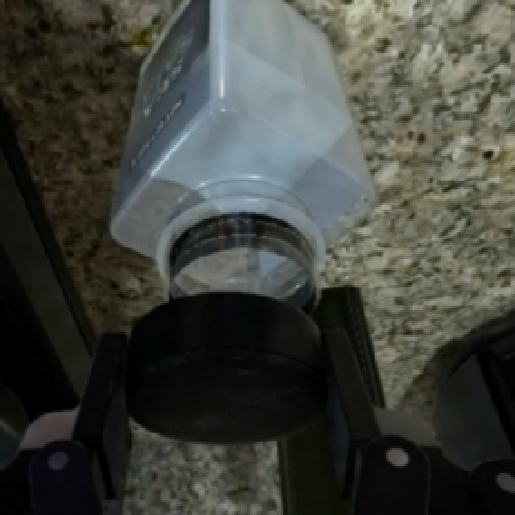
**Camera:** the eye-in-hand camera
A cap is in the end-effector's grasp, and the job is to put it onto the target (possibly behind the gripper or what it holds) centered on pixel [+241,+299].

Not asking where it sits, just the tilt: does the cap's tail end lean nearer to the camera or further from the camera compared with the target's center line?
Further
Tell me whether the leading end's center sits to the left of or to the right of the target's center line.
Left
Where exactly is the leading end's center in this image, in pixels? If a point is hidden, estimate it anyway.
x=224, y=345
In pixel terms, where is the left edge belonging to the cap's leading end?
x=130, y=347
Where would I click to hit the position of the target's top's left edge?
x=163, y=300
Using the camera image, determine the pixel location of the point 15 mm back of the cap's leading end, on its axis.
x=225, y=394
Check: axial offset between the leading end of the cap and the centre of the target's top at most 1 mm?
No
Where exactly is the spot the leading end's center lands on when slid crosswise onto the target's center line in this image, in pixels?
x=243, y=347
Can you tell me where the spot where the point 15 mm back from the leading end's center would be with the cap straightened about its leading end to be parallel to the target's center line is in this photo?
x=224, y=392
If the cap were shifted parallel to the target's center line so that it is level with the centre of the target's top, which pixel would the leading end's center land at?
x=223, y=297
